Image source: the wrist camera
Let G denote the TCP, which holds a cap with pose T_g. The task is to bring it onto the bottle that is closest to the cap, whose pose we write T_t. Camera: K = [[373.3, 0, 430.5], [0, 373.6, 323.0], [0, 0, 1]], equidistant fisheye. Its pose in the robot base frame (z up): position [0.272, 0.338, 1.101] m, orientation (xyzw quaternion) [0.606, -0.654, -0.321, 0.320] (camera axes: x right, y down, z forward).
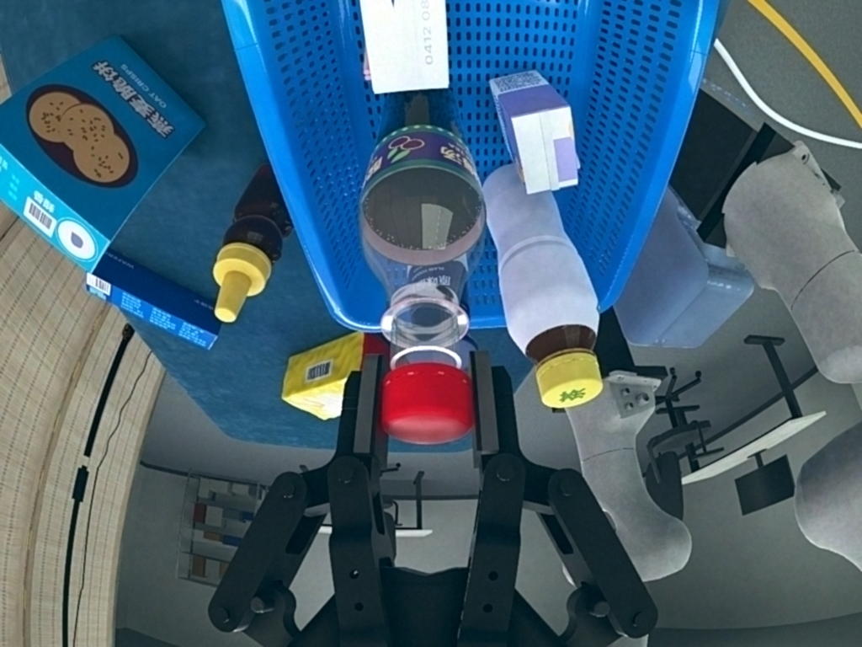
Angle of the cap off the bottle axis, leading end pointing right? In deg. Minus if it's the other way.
1
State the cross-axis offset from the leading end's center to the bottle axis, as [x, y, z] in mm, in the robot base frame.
[3.1, 0.1, 0.0]
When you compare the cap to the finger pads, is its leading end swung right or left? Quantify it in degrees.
Left, 1°
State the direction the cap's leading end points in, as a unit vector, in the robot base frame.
[-0.03, -0.02, -1.00]
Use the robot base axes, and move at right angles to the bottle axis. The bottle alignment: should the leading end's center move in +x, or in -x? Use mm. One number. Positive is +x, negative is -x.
3.1
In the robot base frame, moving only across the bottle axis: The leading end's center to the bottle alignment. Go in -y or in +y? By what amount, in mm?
+y, 0.1 mm
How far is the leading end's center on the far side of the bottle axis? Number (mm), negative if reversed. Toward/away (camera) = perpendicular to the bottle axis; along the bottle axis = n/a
3.0
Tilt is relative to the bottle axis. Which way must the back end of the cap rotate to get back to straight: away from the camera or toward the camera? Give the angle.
Away from the camera, 2°
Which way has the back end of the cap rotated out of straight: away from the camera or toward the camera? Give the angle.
Toward the camera, 2°
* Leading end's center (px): (427, 385)
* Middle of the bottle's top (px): (425, 365)
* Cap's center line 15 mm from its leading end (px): (427, 425)
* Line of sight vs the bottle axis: 60°
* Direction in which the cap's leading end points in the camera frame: [-0.01, -0.79, 0.62]
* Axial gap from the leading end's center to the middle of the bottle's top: 6.1 mm
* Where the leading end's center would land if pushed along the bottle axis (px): (426, 369)
